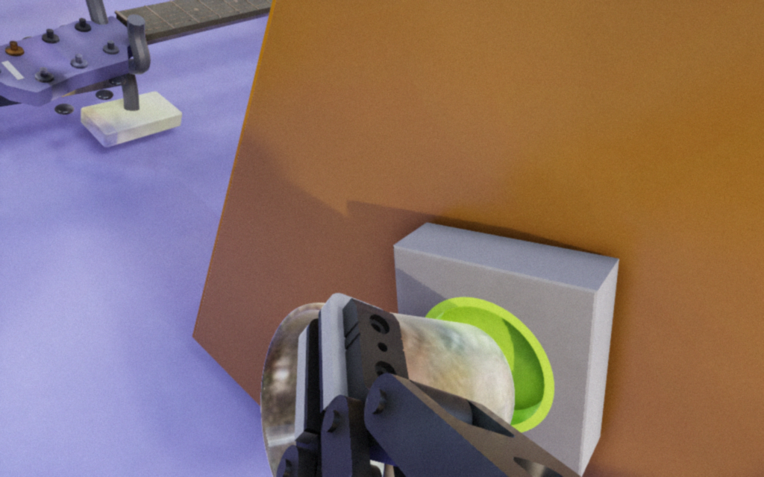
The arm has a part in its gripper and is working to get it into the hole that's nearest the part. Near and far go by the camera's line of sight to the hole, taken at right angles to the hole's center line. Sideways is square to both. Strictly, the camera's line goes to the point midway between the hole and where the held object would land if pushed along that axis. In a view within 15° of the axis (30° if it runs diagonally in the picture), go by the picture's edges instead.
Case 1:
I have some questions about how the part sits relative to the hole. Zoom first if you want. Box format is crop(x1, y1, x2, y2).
crop(340, 220, 590, 470)
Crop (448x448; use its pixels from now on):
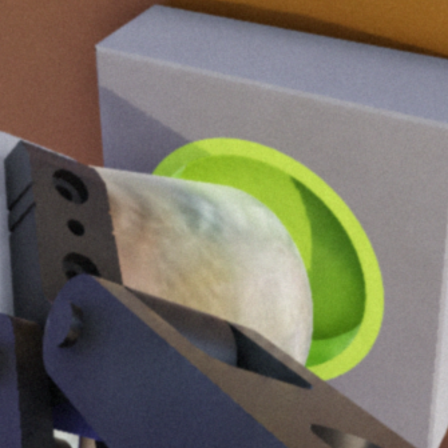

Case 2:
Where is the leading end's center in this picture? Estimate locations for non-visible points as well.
x=227, y=298

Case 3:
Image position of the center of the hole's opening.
x=253, y=264

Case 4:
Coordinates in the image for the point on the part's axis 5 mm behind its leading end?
x=213, y=302

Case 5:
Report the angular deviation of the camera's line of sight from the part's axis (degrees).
42 deg

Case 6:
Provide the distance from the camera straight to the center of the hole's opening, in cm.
25.3 cm

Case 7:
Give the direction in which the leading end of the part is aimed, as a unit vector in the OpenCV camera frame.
[0.75, 0.01, 0.66]

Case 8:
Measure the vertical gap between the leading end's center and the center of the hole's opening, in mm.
15 mm

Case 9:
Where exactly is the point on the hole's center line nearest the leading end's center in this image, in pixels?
x=223, y=300

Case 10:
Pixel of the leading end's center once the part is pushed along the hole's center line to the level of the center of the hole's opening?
x=257, y=263

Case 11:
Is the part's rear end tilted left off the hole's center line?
yes

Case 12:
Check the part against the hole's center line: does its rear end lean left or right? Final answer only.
left

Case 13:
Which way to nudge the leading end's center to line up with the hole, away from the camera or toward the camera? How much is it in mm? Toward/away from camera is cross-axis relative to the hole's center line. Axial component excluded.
away, 1 mm

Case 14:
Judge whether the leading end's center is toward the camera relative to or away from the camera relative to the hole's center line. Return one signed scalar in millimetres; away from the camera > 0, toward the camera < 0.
-1

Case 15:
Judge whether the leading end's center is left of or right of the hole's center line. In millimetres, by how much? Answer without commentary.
right, 1 mm

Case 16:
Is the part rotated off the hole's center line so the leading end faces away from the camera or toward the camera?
away
